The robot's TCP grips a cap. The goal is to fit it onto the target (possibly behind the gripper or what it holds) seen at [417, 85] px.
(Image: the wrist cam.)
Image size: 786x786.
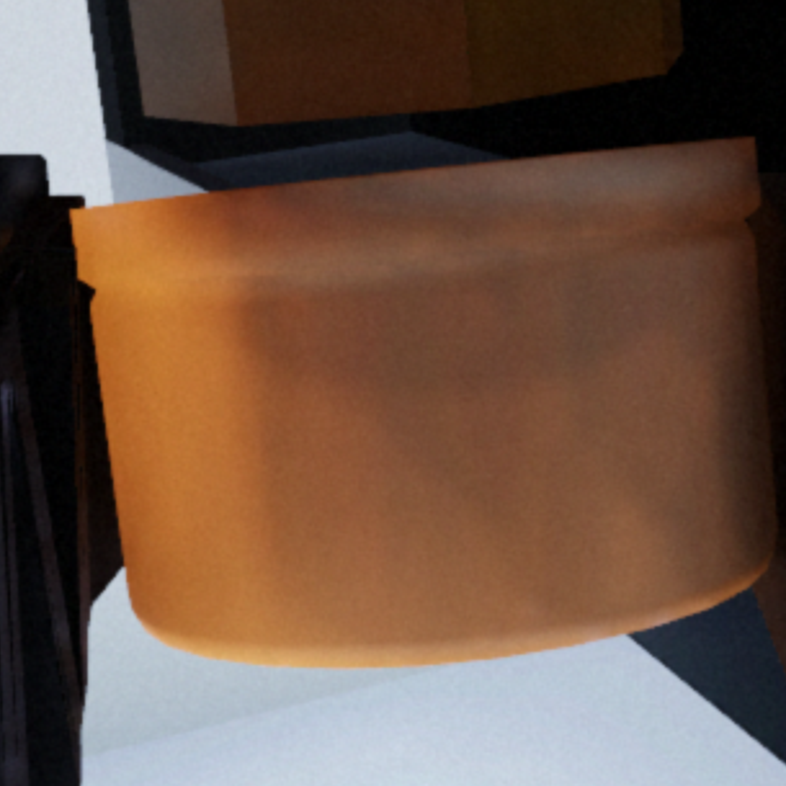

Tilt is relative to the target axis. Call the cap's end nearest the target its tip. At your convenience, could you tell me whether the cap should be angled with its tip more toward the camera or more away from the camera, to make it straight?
Toward
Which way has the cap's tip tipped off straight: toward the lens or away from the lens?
Away from the lens, by 10°.
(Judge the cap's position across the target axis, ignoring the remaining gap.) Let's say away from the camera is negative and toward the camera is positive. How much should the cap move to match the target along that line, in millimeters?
-2.8 mm
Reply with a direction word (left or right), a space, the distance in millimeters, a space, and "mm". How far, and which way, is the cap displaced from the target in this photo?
left 0.7 mm
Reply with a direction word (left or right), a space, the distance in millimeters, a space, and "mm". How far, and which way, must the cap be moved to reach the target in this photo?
right 0.7 mm
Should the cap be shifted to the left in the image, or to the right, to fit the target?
It should be shifted to the right.
